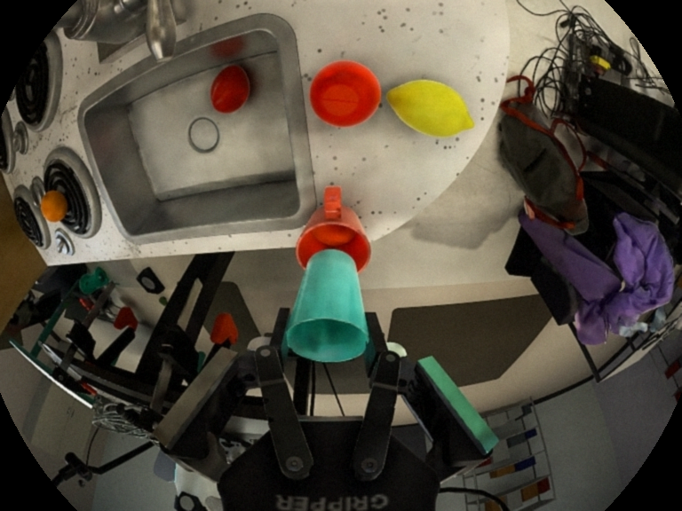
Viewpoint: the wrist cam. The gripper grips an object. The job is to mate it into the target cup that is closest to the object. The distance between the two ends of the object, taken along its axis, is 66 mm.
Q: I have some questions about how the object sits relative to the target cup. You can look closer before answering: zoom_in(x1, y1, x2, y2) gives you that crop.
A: zoom_in(200, 180, 420, 400)
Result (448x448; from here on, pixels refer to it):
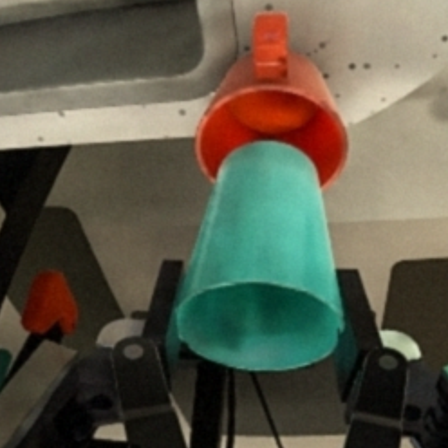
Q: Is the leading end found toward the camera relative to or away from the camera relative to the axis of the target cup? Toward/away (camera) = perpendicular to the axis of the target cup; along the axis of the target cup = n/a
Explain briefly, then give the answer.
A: Leading end at (268, 178), target cup at (271, 151)
Gap along the axis ≈ 10.2 mm
Pushed straight in, it lands at (269, 161)
Its miss has a component of 10.0 px away from the camera
Scale that way ≈ 2.03 px/mm
Offset = 10.0 / 2.03 = 4.9 mm
=> Away
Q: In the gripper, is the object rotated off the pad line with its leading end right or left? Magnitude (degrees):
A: 2° right
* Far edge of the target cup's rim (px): (268, 202)
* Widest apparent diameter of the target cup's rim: 142 px
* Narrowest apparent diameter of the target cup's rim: 111 px
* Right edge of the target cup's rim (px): (342, 154)
